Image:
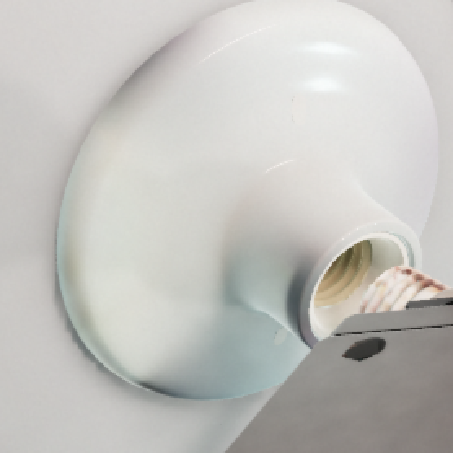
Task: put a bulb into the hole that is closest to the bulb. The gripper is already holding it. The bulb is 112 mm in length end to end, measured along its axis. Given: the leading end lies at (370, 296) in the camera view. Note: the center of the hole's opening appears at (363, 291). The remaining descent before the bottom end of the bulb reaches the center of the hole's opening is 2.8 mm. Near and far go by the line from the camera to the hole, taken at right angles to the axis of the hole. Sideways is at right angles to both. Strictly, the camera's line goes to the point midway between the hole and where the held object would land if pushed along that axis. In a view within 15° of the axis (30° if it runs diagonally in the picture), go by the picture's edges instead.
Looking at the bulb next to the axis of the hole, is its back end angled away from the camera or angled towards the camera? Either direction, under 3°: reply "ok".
ok

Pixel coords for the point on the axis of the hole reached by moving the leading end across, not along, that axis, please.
(369, 295)

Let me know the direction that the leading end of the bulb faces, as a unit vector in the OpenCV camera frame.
[-0.74, -0.40, 0.55]

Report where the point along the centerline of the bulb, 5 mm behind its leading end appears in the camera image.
(382, 303)

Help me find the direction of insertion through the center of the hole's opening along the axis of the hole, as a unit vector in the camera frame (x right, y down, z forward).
[-0.66, -0.49, 0.57]

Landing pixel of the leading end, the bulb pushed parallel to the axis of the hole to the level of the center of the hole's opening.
(364, 291)

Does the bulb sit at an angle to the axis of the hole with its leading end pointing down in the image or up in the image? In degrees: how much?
Down, 7°

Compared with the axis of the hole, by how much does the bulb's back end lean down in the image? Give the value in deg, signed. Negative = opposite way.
-7

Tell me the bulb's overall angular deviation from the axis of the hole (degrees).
7°
